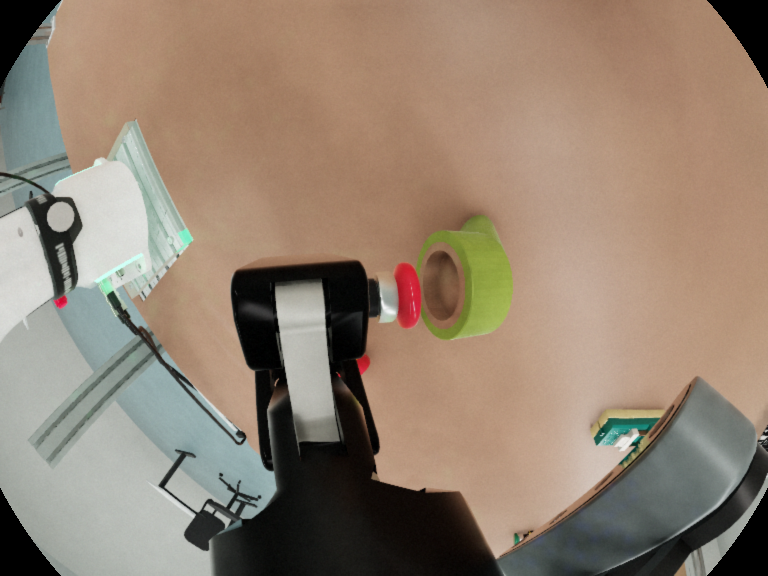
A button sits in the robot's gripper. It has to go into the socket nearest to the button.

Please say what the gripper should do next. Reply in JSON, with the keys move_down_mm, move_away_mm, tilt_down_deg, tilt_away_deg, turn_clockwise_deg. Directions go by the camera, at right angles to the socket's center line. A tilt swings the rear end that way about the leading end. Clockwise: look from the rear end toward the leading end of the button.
{"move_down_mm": -4.9, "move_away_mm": -3.0, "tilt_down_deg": 0, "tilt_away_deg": -8, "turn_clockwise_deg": 0}

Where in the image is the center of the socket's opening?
(439, 285)

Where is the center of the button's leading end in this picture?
(413, 295)

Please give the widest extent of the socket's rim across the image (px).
70 px

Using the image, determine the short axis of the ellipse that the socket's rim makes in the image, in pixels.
36 px

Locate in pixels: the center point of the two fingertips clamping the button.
(296, 300)

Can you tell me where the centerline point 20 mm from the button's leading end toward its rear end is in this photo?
(380, 297)

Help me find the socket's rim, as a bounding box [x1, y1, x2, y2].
[423, 250, 459, 320]

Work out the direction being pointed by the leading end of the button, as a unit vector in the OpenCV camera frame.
[0.97, -0.06, 0.22]

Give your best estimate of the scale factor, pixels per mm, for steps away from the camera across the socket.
0.8

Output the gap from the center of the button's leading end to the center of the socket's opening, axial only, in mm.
17.1 mm

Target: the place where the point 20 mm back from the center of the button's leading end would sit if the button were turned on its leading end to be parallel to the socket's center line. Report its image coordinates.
(382, 296)
